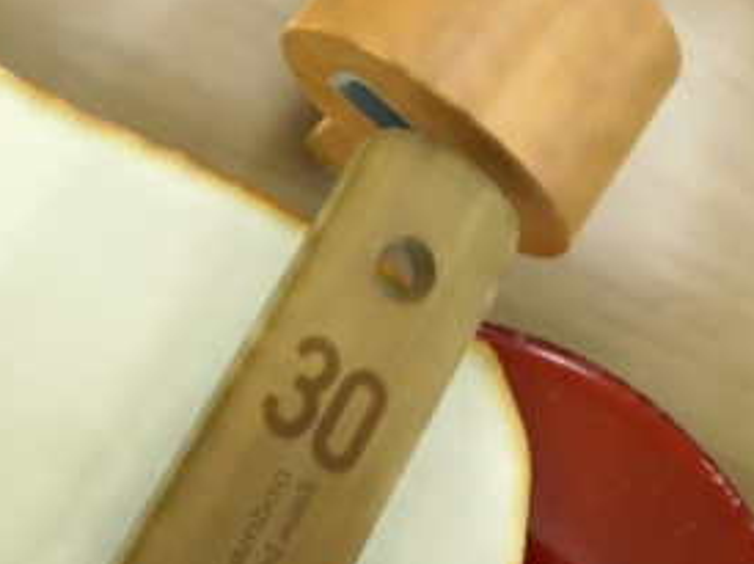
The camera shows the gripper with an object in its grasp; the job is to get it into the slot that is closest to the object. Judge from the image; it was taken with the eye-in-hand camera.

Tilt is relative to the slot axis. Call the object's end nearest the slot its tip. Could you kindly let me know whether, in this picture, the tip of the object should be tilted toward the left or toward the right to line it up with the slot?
The tip should be tilted toward the right.

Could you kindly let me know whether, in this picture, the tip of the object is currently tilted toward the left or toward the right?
The tip is tilted toward the left.

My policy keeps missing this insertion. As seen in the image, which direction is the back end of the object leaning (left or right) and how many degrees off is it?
Right, 6 degrees

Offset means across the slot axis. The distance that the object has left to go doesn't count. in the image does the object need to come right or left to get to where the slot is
left

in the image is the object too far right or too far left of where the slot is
too far right

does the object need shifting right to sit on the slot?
no

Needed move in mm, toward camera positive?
-17.7 mm

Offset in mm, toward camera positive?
17.7 mm

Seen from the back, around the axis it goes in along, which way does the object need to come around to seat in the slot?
Clockwise

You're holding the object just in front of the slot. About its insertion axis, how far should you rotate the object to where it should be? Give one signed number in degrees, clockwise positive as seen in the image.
+4°

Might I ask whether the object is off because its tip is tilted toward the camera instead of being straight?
No

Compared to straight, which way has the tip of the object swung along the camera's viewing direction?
Away from the camera

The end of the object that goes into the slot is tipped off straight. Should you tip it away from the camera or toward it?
toward
